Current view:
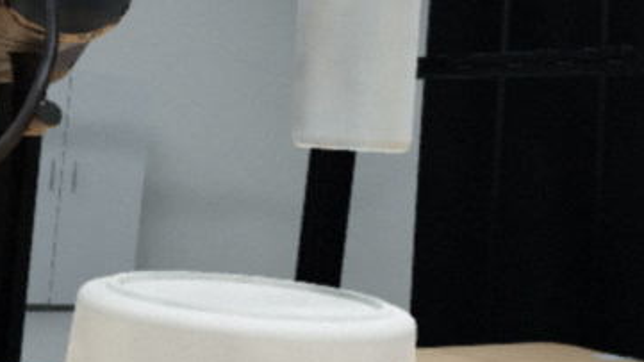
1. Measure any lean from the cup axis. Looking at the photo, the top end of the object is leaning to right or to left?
left
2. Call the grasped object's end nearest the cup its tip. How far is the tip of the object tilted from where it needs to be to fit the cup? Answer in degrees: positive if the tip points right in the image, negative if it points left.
+3.5°
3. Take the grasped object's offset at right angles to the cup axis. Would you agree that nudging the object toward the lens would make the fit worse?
No
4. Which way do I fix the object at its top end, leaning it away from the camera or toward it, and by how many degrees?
Away from the camera, 4.2°
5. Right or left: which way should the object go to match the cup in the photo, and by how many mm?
Left, 16.3 mm
